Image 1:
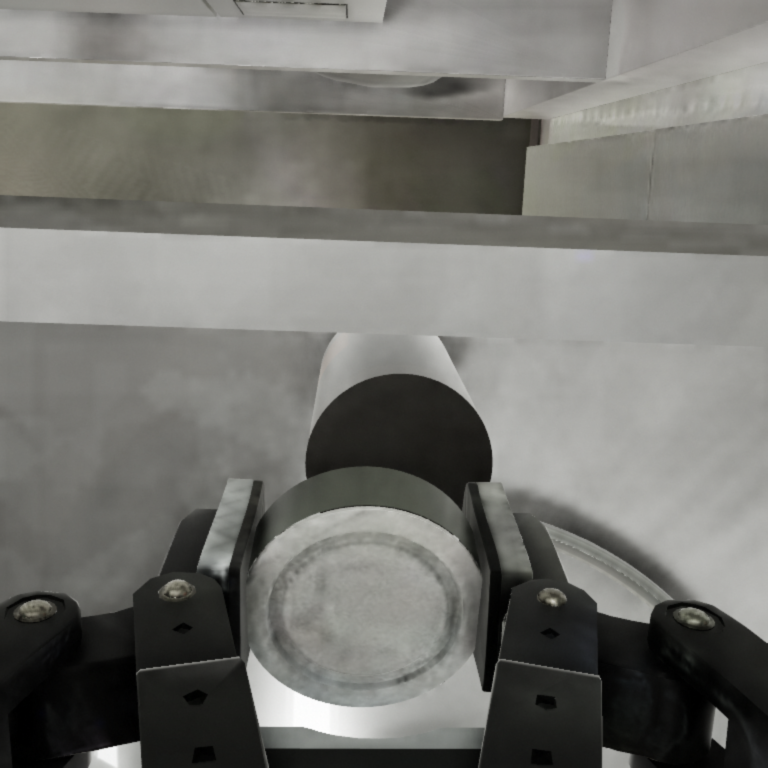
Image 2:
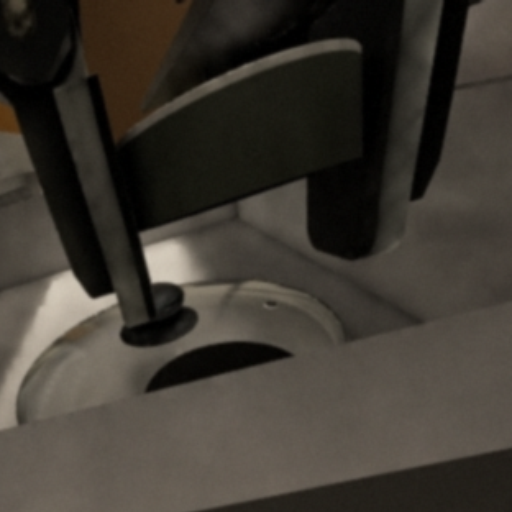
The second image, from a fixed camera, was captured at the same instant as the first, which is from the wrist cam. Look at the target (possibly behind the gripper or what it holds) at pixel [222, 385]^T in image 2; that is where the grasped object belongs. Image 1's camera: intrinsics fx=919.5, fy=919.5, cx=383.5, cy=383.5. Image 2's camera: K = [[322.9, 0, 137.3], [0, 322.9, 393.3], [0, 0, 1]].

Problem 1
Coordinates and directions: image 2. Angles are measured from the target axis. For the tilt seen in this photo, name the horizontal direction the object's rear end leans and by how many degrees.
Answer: Left, 3.3°
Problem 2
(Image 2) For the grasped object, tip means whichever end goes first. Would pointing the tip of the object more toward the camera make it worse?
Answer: Yes
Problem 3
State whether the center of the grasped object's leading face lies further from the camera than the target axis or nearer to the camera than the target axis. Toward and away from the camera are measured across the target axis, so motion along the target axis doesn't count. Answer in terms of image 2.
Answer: further
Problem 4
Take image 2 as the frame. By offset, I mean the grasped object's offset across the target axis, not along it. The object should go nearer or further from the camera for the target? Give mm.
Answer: Nearer, 8.0 mm.
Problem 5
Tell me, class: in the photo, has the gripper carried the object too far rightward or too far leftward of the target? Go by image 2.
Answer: It has carried it too far rightward.
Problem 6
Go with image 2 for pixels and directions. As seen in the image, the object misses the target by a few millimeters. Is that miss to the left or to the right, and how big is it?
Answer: To the right, 6.3 mm
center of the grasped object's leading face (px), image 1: (363, 566)
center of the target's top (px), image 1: (399, 465)
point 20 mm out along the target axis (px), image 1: (404, 497)
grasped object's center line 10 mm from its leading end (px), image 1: (364, 602)
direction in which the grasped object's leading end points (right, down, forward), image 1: [-0.04, -0.42, 0.91]
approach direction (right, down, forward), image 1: [-0.03, -0.23, 0.97]
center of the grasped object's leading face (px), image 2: (232, 201)
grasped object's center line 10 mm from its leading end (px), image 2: (223, 137)
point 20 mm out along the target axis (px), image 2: (211, 311)
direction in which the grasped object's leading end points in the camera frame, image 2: [0.28, 0.86, 0.41]
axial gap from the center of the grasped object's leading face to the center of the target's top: 37.6 mm
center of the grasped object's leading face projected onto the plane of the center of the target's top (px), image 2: (246, 363)
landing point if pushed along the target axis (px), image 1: (361, 492)
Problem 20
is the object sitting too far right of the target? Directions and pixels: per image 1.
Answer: no
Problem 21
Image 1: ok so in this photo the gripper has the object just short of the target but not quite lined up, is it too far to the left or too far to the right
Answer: too far to the left
